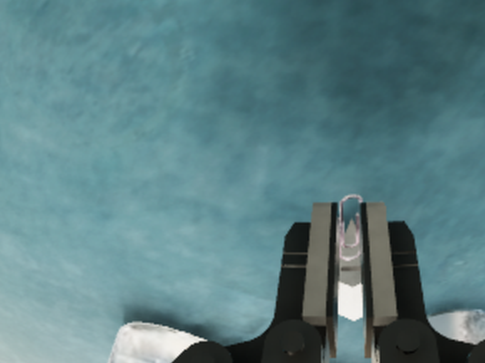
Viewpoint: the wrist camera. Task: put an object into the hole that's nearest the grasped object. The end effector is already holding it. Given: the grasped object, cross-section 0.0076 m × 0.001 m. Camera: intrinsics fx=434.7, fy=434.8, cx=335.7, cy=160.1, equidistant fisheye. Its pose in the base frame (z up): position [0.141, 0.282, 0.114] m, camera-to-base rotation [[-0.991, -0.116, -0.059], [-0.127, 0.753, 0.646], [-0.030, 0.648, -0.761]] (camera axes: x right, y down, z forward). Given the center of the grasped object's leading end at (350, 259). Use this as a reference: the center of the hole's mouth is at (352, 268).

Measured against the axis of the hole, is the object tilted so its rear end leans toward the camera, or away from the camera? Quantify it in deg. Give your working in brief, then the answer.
Leading end at (350, 259)
20 mm back along its center line: (349, 217)
If it were straight, that would be at (348, 217)
The difference has a component of 0.3 px toward the camera
At about 2.61 px/mm, that's 0.3 / 2.61 = 0.1 mm
Its rear end leans asin(0.1 / 20) = 0° that way
Answer: 0°

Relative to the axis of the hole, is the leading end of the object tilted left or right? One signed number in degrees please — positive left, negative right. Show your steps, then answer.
Leading end at (350, 259)
20 mm back along its center line: (349, 217)
If it were straight, that would be at (348, 217)
The difference has a component of 1.0 px right
At about 3.53 px/mm, that's 1.0 / 3.53 = 0.3 mm
Its rear end leans asin(0.3 / 20) = 1° that way, so its leading end points left
Answer: 1

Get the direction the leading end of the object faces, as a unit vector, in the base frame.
[-0.16, 0.99, -0.01]

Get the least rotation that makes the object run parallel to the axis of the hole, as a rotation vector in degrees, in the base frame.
[0, 0, 1]

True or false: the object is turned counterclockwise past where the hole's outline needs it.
True

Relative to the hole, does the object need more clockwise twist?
Yes.

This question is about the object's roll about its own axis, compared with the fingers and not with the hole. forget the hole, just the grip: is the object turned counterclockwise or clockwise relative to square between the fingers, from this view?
counterclockwise

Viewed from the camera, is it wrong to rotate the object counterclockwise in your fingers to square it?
Yes

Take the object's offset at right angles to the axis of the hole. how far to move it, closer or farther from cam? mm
farther, 6.7 mm

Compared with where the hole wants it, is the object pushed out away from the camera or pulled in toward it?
Pulled in
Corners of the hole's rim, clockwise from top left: (340, 266), (364, 266), (364, 270), (340, 271)
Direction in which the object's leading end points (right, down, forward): [0.04, 0.76, 0.65]
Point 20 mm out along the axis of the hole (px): (351, 232)
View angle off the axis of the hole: 35°
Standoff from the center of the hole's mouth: 14.8 mm
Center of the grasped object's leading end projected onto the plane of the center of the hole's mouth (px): (351, 284)
